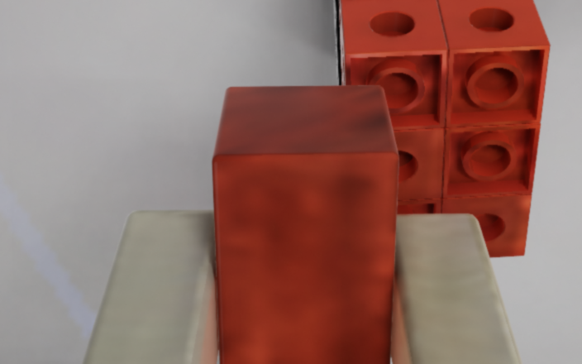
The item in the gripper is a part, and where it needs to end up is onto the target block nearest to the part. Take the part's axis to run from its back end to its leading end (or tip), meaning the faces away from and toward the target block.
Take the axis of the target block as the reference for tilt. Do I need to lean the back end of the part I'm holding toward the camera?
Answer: No.
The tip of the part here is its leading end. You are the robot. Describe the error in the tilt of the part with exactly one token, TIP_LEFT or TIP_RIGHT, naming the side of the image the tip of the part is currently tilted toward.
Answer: TIP_LEFT
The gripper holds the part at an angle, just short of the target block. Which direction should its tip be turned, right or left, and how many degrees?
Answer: Right, 2 degrees
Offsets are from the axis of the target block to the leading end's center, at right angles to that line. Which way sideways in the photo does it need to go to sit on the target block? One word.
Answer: right
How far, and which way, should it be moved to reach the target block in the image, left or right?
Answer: 28.3 mm right
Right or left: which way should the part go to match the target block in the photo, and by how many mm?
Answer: Right, 28.3 mm
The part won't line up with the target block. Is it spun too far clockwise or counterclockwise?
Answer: It's spun 3° too far clockwise.
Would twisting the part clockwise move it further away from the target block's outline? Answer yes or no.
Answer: Yes
